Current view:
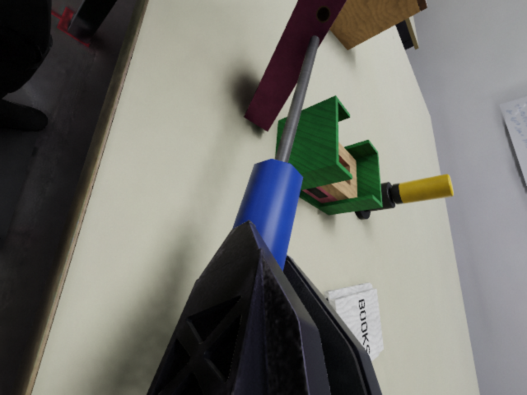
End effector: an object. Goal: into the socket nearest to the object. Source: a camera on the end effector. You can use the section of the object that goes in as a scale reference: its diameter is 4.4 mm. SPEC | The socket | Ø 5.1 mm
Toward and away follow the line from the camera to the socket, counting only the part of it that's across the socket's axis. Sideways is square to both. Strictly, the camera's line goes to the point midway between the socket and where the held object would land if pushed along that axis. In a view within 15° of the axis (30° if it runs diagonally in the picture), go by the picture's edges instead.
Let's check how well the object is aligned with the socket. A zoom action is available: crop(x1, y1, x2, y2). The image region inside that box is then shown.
crop(260, 0, 360, 100)
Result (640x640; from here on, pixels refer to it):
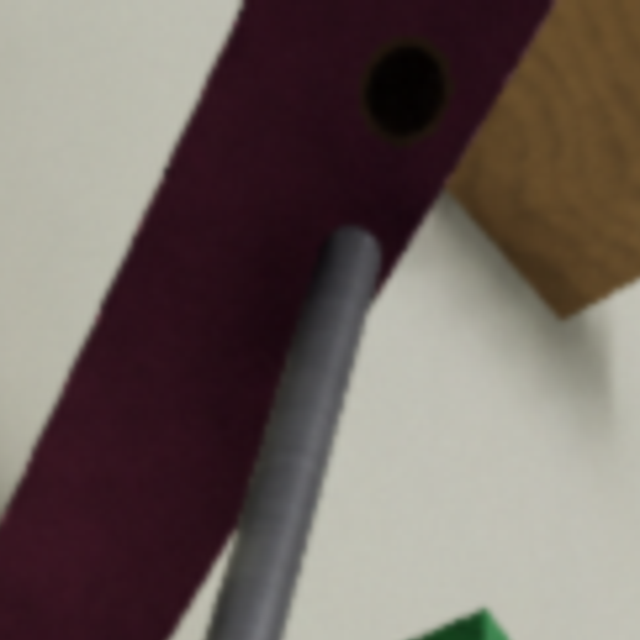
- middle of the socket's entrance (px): (404, 91)
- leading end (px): (352, 245)
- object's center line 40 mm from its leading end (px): (251, 610)
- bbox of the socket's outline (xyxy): [366, 46, 443, 135]
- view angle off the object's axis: 28°
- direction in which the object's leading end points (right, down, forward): [0.24, -0.83, 0.49]
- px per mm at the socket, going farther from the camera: 17.4
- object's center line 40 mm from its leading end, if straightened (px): (202, 503)
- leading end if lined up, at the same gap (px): (400, 98)
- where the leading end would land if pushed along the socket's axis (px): (357, 238)
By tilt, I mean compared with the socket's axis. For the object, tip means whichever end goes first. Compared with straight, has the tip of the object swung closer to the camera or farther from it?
closer
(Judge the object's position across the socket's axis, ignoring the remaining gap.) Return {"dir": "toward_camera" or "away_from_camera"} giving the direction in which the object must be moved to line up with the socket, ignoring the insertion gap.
{"dir": "toward_camera"}
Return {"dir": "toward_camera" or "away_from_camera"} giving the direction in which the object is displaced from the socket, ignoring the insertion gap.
{"dir": "away_from_camera"}
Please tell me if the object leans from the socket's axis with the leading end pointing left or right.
left
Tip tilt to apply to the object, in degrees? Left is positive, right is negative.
-8°
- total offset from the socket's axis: 9.3 mm
